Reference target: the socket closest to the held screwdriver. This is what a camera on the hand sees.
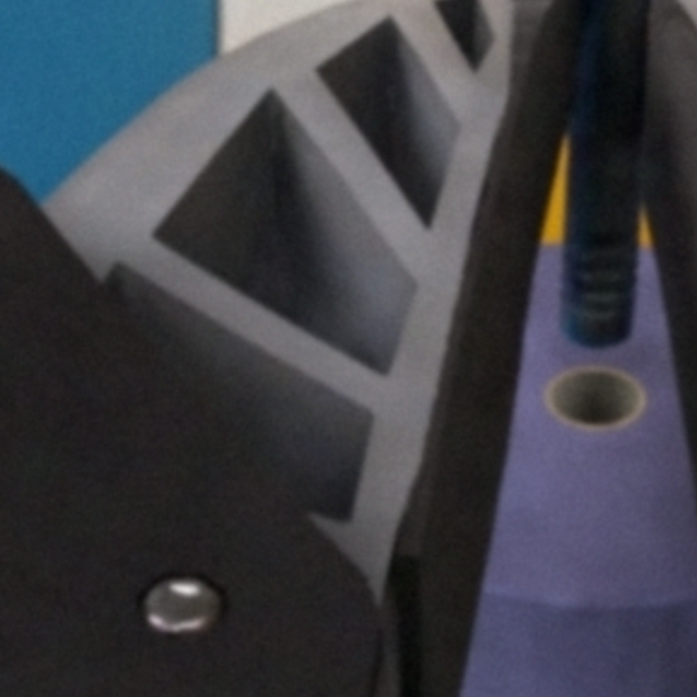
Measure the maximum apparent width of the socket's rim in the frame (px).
88 px
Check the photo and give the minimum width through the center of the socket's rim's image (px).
54 px
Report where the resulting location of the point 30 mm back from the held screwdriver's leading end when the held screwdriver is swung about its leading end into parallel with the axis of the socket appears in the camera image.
(614, 18)
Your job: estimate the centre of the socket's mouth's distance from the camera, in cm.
14.2 cm
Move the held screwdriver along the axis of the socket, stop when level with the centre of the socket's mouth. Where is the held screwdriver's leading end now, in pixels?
(592, 395)
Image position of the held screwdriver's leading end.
(596, 328)
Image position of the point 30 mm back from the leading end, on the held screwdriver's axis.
(613, 35)
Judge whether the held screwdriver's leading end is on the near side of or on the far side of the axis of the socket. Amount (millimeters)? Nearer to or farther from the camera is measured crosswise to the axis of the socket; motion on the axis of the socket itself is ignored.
Far side, 0.3 mm
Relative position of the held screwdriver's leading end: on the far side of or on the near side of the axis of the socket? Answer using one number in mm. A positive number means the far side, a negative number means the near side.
0.3
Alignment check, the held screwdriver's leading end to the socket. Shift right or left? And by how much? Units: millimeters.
Right, 0.3 mm
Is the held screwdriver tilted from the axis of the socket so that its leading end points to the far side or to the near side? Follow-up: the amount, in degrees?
Far side, 5.0°
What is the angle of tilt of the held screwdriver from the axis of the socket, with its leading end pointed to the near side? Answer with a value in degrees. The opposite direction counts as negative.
-5.0
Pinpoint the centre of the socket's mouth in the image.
(595, 397)
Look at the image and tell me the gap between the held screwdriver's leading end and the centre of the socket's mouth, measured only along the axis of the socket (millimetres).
7.5 mm
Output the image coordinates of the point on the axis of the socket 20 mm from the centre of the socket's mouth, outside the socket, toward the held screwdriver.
(606, 211)
